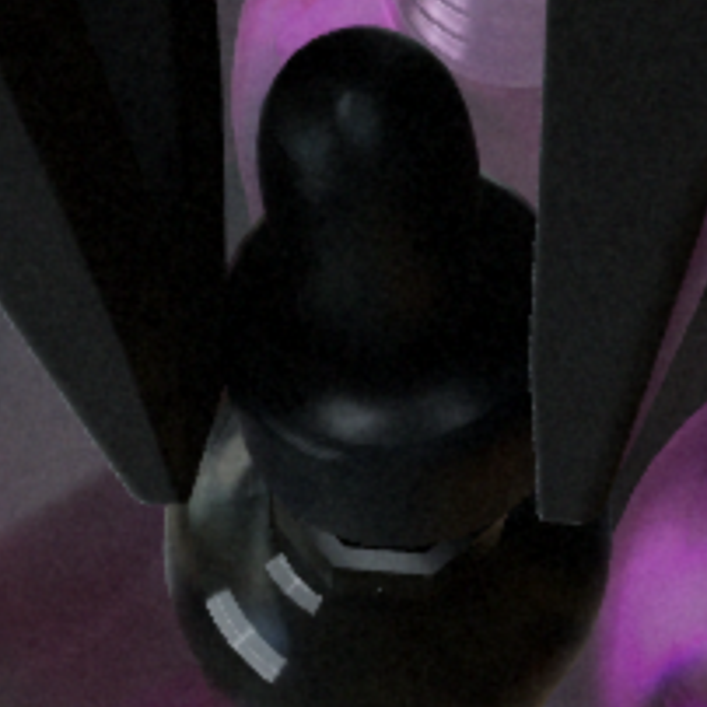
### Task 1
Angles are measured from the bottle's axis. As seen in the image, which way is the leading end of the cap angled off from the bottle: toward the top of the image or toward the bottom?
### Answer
bottom
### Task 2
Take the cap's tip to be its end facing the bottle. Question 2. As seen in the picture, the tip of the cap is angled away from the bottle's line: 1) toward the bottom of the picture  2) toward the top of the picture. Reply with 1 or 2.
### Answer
1
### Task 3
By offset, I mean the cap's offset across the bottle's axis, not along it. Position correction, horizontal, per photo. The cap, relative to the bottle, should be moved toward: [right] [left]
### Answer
Left
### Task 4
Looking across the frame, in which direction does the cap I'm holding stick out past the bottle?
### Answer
To the right.
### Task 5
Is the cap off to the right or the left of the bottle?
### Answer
It's off to the right.
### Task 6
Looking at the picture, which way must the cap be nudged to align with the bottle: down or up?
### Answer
Down
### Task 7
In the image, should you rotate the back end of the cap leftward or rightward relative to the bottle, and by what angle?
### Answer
Rightward, 6°
